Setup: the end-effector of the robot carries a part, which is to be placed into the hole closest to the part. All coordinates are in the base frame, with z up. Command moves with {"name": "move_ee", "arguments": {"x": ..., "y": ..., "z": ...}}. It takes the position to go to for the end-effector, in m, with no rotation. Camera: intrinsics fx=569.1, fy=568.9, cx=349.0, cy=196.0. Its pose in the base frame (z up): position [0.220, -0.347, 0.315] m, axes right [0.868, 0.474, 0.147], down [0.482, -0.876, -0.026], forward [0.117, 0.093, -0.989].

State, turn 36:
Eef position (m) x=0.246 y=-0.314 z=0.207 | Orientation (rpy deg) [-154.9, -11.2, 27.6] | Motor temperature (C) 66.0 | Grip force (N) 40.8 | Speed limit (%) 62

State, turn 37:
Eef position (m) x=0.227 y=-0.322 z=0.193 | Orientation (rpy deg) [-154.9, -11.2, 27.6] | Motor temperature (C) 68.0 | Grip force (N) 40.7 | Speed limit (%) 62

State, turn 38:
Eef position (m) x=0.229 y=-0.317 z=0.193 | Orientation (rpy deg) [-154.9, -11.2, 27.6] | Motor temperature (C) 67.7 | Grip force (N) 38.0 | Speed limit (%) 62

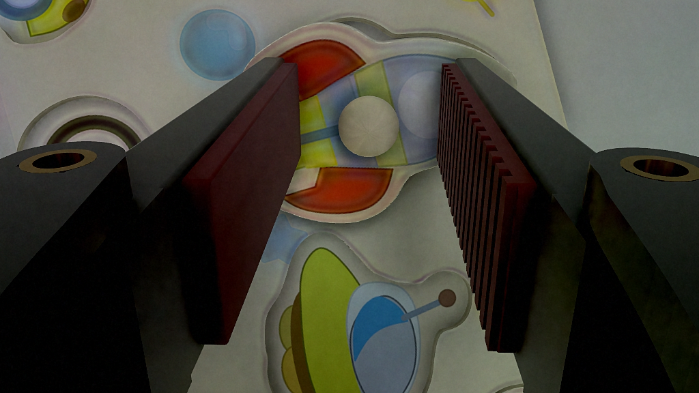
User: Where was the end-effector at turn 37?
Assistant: x=0.227 y=-0.322 z=0.193
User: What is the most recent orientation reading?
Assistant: [-154.9, -11.2, 27.6]
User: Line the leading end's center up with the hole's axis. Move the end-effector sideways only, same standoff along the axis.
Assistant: {"name": "move_ee", "arguments": {"x": 0.233, "y": -0.305, "z": 0.193}}
